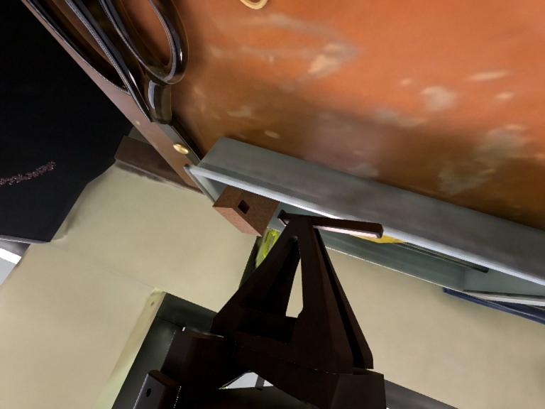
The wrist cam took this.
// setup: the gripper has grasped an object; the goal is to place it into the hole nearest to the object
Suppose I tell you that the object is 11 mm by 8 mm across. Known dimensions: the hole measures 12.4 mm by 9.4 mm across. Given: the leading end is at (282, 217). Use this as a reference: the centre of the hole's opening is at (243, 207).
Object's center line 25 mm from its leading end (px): (310, 221)
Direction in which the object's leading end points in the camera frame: [-0.70, -0.06, 0.71]
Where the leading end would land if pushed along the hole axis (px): (237, 213)
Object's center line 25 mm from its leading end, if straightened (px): (311, 220)
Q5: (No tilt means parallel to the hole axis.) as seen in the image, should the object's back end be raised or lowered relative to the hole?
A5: it should be raised.
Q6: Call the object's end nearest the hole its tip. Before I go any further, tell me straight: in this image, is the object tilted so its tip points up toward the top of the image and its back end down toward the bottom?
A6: Yes
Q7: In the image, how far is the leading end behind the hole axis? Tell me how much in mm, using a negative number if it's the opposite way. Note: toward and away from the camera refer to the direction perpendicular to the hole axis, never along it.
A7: -6.9
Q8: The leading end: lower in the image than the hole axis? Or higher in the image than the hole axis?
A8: Lower
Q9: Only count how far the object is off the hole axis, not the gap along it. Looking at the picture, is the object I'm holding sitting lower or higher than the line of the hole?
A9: lower
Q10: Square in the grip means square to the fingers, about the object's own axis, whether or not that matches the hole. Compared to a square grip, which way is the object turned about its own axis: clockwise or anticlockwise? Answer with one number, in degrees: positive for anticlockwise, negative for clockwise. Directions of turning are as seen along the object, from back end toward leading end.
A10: -5.5
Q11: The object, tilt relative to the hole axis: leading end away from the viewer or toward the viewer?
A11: Away
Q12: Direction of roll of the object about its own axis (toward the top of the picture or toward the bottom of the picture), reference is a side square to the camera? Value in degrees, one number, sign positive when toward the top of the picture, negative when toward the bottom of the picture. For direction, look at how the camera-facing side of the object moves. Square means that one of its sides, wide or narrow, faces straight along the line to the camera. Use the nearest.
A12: 29.2
